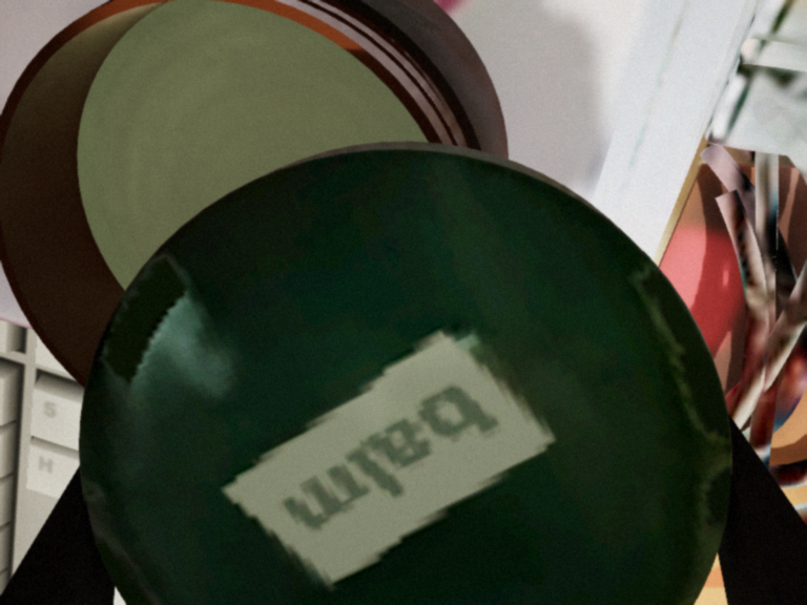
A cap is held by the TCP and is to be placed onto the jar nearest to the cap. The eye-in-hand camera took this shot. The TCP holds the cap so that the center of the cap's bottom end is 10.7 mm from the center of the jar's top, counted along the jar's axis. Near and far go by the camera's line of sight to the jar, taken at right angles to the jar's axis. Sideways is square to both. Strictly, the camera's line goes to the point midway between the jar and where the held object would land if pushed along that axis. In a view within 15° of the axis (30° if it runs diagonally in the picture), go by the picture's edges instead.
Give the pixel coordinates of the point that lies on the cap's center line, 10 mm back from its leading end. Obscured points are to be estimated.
[400, 464]
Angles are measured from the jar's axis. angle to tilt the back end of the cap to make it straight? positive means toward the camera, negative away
-13°
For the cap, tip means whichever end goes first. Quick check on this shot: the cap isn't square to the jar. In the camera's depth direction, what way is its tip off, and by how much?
Away from the camera, 13°
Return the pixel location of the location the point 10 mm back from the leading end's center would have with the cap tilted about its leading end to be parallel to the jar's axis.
[392, 477]
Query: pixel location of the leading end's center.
[405, 435]
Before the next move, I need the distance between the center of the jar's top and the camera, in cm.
13.3 cm
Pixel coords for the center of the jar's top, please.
[222, 251]
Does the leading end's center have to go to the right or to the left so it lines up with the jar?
left
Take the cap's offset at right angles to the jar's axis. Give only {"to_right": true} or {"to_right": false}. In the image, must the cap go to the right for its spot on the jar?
{"to_right": false}
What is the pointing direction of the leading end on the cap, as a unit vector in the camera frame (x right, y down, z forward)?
[0.06, -0.24, 0.97]
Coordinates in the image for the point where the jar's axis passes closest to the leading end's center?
[193, 280]
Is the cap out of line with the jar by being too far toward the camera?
No
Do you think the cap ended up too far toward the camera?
No
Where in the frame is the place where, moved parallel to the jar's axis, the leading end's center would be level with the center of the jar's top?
[418, 395]
